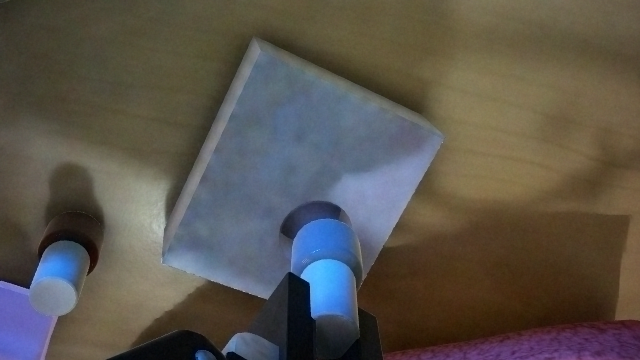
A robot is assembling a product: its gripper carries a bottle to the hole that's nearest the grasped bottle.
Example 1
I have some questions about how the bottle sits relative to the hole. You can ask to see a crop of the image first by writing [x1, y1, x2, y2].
[180, 40, 500, 360]
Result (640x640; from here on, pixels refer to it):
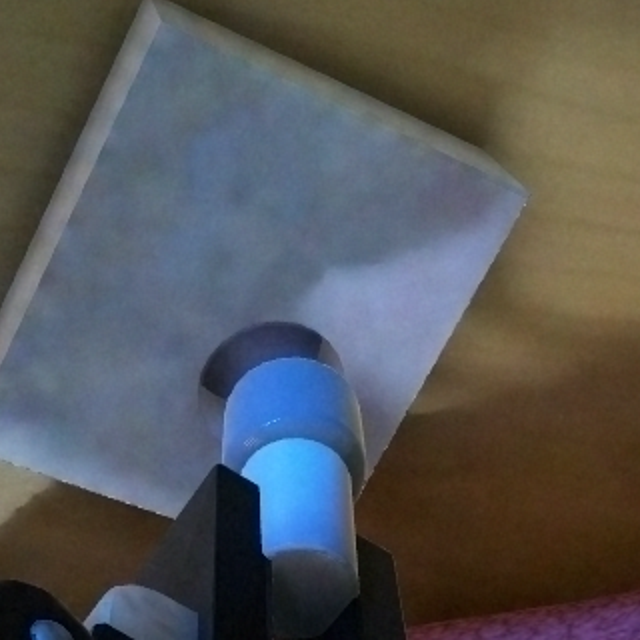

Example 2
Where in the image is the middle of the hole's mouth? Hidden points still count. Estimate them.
[271, 389]

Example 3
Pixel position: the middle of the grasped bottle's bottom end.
[292, 413]

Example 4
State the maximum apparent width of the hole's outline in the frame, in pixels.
150 px

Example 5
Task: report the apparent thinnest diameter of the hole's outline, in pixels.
132 px

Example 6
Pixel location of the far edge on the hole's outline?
[295, 450]

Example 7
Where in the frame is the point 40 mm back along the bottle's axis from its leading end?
[298, 583]

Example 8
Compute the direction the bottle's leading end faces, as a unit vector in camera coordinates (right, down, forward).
[-0.01, -0.42, 0.91]

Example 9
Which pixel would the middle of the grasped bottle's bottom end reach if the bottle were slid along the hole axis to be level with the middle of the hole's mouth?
[261, 333]

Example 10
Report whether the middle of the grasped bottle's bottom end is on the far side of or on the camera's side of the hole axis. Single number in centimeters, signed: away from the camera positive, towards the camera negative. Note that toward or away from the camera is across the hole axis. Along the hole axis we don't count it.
-1.1

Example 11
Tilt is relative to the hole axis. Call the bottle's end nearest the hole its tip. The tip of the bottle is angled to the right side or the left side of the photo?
It is angled to the right side.

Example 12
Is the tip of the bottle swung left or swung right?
It's swung right.
